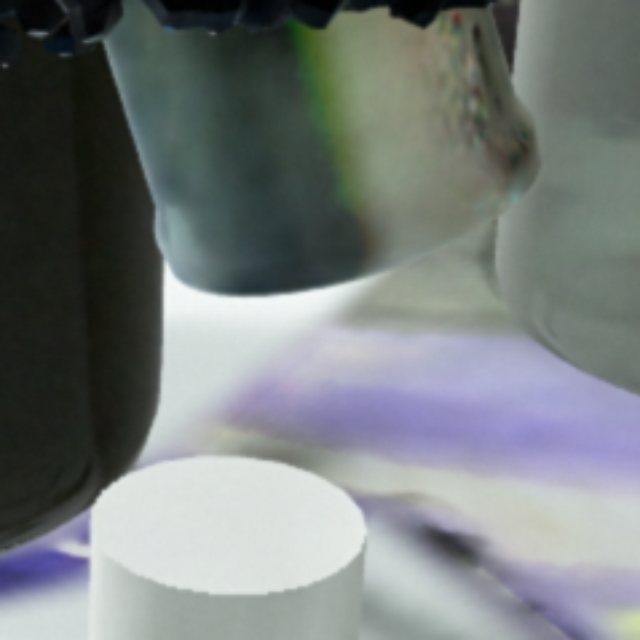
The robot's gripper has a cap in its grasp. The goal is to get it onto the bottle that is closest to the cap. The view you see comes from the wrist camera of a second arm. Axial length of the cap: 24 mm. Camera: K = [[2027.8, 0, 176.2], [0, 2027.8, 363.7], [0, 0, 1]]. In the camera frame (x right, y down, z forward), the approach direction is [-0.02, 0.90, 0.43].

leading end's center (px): (351, 207)
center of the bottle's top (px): (228, 520)
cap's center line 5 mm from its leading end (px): (315, 86)
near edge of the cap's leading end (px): (352, 283)
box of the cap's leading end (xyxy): [165, 125, 542, 299]
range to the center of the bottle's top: 8.0 cm
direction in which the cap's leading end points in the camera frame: [0.30, 0.87, 0.38]

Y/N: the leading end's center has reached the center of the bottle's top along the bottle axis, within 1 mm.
no
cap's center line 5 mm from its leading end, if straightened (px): (359, 80)

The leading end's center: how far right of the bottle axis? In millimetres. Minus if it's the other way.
+4.1

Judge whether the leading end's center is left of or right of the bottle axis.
right

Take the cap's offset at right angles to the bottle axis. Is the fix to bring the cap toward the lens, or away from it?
Toward the lens, 3.5 mm.

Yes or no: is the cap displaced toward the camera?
No
